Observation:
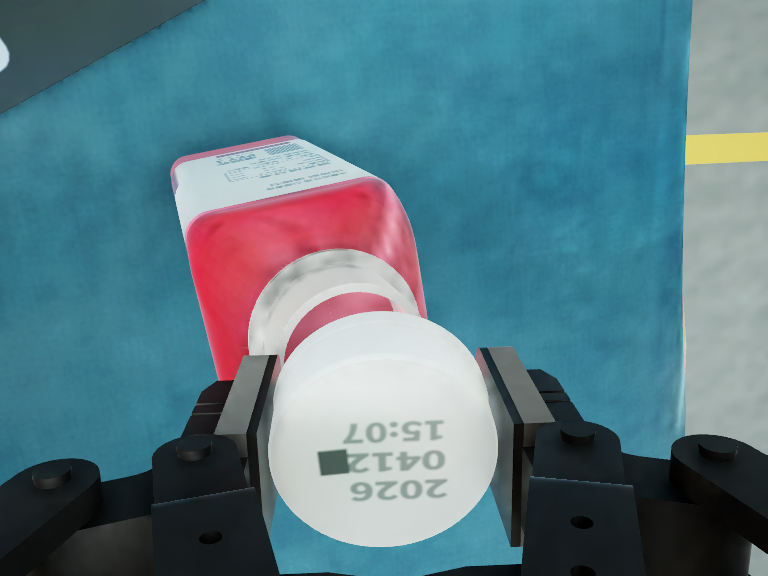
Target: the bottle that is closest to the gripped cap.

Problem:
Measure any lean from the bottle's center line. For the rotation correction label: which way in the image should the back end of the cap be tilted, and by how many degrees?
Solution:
Right, 13.7°

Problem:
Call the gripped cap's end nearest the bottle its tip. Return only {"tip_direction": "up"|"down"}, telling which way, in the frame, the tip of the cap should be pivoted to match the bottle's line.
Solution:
{"tip_direction": "down"}

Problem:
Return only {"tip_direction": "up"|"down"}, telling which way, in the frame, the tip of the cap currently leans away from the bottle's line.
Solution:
{"tip_direction": "up"}

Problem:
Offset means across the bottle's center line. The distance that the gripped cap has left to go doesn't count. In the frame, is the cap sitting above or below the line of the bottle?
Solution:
Below
